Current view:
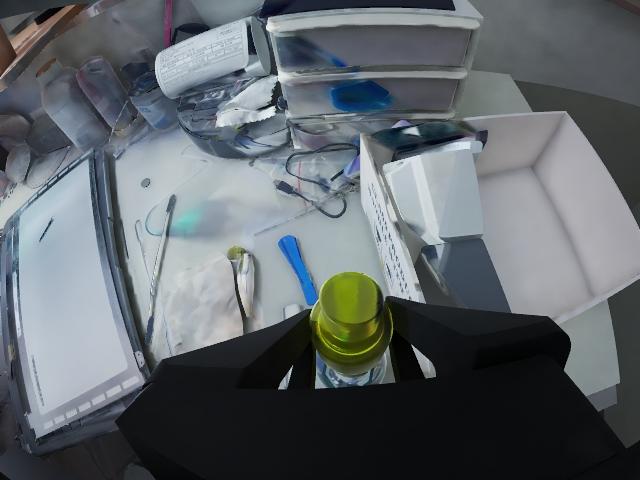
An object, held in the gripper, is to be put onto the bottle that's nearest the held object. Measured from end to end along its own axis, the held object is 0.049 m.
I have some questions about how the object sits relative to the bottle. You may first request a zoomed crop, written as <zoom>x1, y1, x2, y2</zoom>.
<zoom>270, 290, 420, 440</zoom>
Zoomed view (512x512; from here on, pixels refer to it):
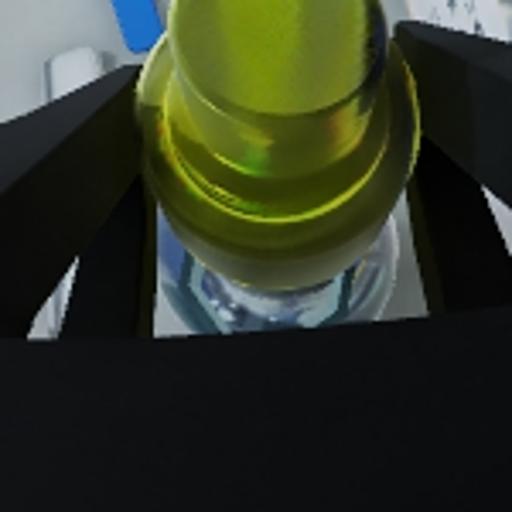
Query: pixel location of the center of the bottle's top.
(269, 269)
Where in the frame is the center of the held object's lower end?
(275, 171)
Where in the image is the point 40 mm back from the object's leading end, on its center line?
(278, 64)
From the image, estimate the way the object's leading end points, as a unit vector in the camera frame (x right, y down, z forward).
[0.08, 0.52, 0.85]
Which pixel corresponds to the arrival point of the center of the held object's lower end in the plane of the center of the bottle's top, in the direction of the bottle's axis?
(274, 184)
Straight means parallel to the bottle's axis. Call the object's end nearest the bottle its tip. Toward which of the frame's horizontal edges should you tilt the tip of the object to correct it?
Toward the top edge
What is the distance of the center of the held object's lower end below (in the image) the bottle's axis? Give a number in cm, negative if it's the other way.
-1.13
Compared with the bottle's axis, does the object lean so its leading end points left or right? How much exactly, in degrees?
0 degrees
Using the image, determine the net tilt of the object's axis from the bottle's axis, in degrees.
6 degrees
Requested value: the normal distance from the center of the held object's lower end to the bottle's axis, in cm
1.13 cm
